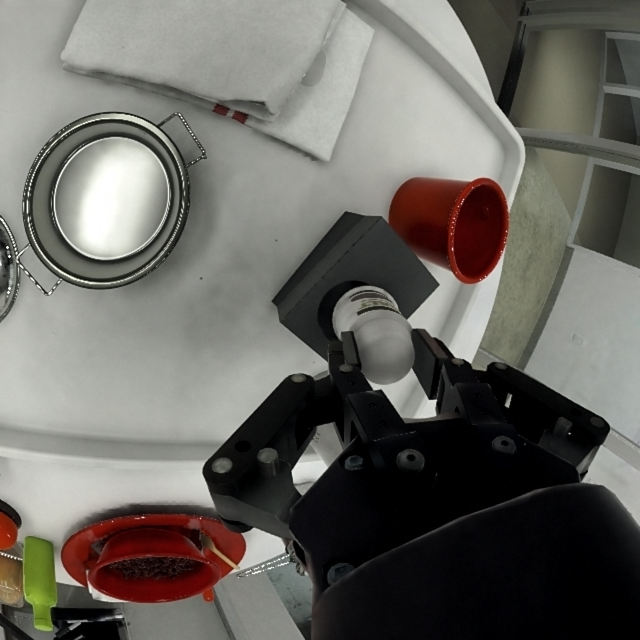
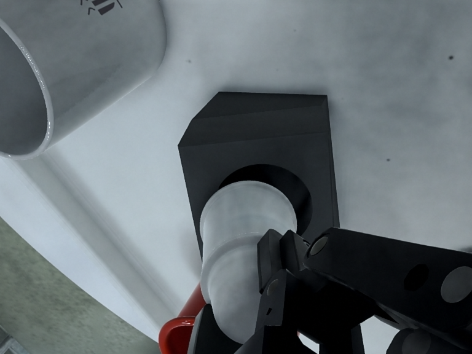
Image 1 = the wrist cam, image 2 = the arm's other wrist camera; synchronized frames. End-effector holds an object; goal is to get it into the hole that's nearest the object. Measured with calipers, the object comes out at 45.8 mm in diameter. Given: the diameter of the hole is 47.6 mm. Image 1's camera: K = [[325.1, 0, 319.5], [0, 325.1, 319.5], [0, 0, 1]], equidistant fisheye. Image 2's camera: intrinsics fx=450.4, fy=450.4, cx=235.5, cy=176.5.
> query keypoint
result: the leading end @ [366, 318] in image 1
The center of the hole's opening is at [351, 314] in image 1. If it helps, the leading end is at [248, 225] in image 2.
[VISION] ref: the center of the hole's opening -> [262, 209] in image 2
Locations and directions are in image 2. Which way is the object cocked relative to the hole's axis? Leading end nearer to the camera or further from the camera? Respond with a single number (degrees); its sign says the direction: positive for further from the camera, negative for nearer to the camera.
7

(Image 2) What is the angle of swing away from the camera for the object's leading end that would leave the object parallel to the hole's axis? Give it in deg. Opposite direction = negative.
-7

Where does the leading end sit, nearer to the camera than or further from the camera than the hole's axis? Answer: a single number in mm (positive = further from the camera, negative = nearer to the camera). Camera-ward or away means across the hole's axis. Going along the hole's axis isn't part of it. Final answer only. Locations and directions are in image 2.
6.2

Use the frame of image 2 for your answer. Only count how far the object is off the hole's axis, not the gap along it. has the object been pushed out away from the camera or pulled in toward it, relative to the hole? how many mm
pushed out away from the camera, 6.2 mm

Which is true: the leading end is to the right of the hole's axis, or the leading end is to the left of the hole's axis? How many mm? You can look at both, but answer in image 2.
Left, 6.2 mm

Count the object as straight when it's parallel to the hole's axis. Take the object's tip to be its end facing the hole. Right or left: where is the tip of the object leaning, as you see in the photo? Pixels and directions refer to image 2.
left

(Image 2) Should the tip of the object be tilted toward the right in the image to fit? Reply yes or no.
yes
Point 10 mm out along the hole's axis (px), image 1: [355, 318]
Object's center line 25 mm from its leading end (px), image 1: [372, 331]
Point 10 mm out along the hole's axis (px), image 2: [262, 220]
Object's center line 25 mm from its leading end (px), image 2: [250, 250]
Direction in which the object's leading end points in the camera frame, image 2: [-0.02, -0.33, 0.94]
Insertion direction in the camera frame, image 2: [0.08, -0.43, 0.90]
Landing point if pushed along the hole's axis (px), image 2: [248, 219]
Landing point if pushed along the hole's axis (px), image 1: [363, 316]

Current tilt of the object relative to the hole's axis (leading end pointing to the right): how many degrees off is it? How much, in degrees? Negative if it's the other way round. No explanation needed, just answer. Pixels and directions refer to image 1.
9

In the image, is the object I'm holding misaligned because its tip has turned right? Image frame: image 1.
Yes
